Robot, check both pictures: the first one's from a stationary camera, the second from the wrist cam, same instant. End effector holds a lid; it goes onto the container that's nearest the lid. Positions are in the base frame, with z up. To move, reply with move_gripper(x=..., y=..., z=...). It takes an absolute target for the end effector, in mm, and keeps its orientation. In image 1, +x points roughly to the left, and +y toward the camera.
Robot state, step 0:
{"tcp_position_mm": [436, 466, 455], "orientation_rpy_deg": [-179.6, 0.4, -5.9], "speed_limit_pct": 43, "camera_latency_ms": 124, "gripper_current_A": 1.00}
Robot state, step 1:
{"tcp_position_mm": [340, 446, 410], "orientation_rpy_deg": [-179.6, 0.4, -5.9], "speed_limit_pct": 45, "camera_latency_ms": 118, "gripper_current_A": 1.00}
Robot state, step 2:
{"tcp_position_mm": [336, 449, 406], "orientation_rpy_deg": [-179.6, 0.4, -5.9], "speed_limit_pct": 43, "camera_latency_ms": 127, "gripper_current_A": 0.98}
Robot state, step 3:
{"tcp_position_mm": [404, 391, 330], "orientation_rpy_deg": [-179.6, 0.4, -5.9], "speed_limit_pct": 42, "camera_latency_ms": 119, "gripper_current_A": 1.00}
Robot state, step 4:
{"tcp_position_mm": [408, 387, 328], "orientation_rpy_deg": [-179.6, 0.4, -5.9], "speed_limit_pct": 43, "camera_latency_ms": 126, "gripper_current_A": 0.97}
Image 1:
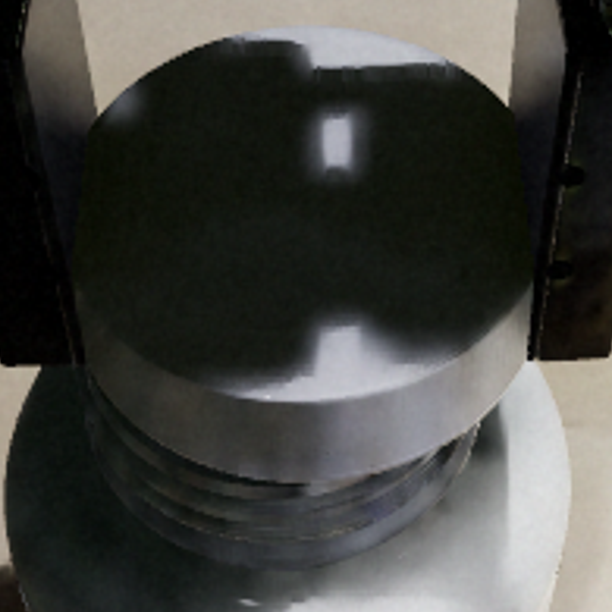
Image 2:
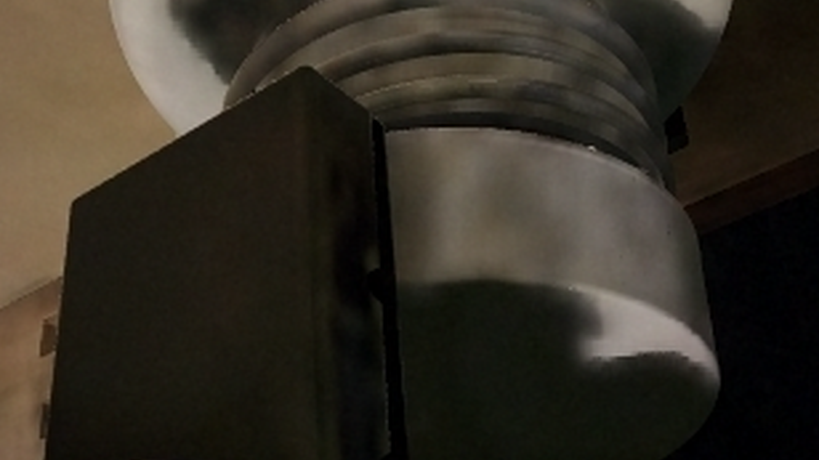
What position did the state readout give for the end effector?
[408, 387, 328]

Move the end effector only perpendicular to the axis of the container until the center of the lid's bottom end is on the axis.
move_gripper(x=410, y=387, z=328)

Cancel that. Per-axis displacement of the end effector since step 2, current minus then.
[72, -62, -78]

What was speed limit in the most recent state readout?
43%
